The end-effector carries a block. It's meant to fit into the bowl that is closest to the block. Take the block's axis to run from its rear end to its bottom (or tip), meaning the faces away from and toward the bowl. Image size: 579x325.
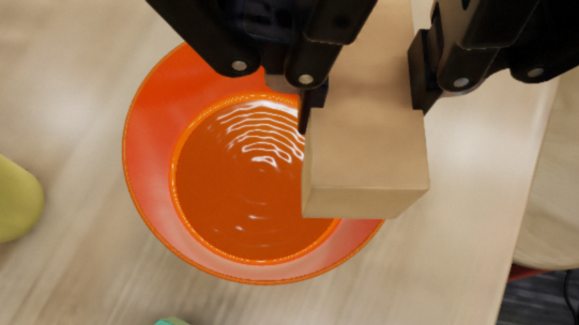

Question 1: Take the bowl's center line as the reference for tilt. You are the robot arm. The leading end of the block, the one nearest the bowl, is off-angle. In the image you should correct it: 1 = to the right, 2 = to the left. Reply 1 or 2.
2

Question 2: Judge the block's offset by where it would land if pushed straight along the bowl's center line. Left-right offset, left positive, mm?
-29.8 mm

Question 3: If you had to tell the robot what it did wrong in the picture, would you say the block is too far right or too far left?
I'd say it's too far right.

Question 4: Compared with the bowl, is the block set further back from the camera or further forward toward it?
Further back

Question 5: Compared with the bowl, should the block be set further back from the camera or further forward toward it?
Further forward

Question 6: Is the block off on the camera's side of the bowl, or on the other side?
the other side
